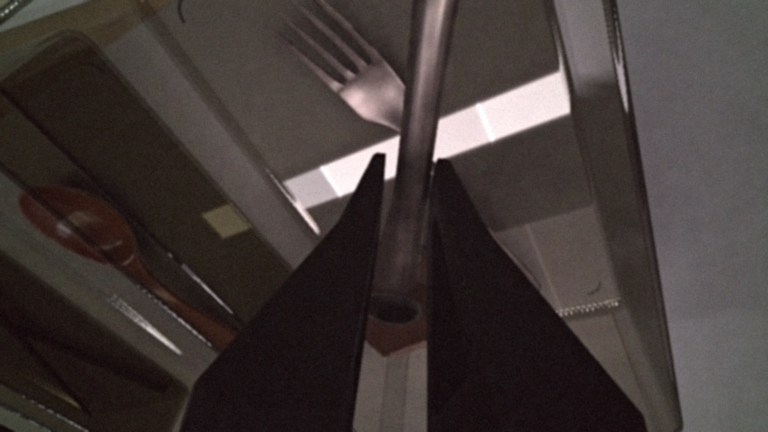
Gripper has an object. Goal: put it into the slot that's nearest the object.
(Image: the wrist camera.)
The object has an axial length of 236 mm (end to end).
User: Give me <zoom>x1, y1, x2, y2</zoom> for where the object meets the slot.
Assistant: <zoom>310, 170, 510, 370</zoom>
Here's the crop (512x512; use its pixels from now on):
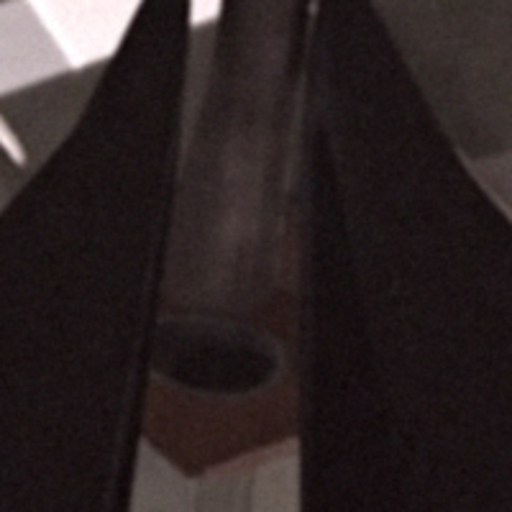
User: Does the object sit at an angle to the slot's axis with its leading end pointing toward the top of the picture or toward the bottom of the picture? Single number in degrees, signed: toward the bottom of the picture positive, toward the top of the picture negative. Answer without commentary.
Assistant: 22
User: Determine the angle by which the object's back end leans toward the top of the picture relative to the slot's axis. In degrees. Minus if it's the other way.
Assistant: 22
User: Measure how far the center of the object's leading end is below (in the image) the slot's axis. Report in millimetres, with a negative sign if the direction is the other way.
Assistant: -6.4
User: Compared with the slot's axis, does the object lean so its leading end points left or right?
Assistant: Left
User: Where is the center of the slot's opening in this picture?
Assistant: (206, 355)
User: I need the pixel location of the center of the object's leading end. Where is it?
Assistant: (208, 308)
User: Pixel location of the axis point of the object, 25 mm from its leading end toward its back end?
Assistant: (221, 211)
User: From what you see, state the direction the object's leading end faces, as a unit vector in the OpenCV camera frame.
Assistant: [-0.05, 0.65, 0.76]
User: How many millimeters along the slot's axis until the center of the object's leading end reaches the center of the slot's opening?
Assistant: Hard to tell from nearly end-on: roughly 0 to 16 mm. A side view would settle it.
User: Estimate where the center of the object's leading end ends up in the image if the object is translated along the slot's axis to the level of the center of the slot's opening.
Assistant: (213, 314)
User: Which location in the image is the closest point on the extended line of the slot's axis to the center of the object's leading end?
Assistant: (202, 351)
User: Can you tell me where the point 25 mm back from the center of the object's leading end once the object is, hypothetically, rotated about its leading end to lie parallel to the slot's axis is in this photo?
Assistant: (185, 279)
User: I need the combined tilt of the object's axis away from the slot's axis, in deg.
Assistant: 25
